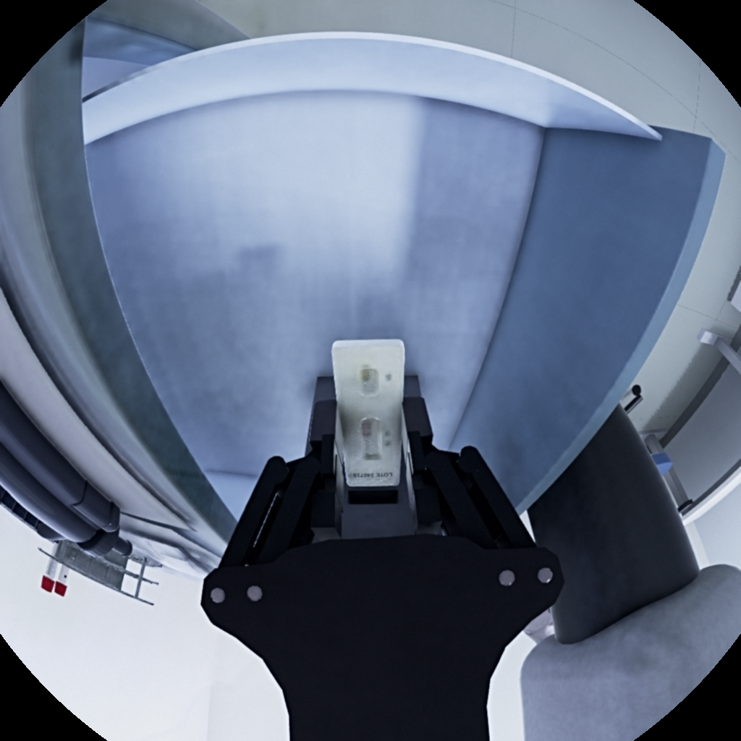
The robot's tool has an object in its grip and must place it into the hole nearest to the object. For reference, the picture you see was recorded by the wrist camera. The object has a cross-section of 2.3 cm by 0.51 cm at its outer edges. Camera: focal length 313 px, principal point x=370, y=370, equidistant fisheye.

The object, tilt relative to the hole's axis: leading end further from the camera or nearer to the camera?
Nearer
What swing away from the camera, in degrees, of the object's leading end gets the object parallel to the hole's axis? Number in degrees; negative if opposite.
10.4
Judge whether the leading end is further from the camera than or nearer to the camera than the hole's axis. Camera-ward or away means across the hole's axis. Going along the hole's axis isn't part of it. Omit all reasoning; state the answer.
Nearer
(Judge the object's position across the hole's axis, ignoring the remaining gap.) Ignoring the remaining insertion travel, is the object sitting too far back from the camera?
No.
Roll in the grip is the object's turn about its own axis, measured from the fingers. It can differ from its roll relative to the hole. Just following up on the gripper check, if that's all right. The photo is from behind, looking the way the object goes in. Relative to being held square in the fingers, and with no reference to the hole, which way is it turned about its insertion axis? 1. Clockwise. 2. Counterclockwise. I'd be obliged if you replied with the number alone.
1
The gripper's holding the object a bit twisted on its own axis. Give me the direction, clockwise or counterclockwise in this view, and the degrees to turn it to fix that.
Counterclockwise, 2.3°
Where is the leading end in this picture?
x=373, y=482
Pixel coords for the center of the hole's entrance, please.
x=373, y=497
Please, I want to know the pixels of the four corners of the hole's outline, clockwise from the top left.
x=347, y=490, x=398, y=489, x=398, y=503, x=347, y=504
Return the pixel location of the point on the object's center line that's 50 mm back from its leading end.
x=369, y=390
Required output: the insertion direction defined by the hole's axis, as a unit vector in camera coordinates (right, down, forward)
[0.01, 0.75, 0.66]
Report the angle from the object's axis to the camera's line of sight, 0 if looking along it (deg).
39.0 degrees
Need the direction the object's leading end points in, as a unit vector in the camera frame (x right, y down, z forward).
[0.03, 0.86, 0.51]
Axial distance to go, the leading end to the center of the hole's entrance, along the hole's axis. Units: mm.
22.4 mm
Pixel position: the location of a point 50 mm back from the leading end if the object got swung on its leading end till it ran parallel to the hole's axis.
x=372, y=408
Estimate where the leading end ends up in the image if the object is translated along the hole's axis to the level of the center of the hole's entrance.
x=373, y=502
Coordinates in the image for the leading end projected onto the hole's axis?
x=372, y=475
